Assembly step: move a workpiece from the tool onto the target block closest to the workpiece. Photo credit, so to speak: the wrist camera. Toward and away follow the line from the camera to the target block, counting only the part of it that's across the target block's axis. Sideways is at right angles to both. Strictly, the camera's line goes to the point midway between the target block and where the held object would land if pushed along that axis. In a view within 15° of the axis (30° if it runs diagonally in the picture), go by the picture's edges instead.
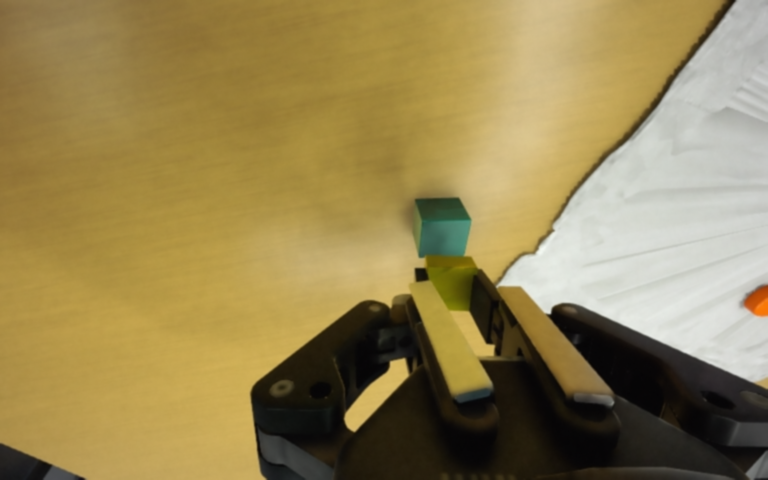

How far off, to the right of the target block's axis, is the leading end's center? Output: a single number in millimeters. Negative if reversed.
-6.2
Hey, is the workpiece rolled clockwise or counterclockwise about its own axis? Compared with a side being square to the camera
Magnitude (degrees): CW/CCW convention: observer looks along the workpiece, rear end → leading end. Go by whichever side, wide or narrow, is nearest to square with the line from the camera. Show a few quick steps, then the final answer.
Across its leading end, its midline runs from [423, 275] to [469, 277]
Square to the camera, that would run from [424, 282] to [468, 270]
So it's rolled about 20° clockwise
So: 20° clockwise
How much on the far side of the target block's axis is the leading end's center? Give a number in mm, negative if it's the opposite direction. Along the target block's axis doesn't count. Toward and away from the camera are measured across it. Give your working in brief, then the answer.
Leading end at [446, 276], target block at [444, 239]
Gap along the axis ≈ 20.6 mm
Pushed straight on, it lands at [438, 253]
Its miss has a component of 10.8 px to the far side
Scale that way ≈ 1.25 px/mm
Offset = 10.8 / 1.25 = 8.6 mm
So: 8.6
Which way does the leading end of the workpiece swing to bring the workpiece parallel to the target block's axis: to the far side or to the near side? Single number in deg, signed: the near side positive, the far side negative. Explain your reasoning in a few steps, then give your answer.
Leading end at [446, 276]
10 mm back along its center line: [448, 285]
If it were straight, that would be at [450, 289]
The difference has a component of 3.7 px to the near side
At about 1.28 px/mm, that's 3.7 / 1.28 = 2.9 mm
Its rear end leans asin(2.9 / 10) = 17° that way, so its leading end points to the far side
So: 17
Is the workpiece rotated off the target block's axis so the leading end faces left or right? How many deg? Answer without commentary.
0°
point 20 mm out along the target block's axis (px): [452, 261]
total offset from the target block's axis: 10.6 mm
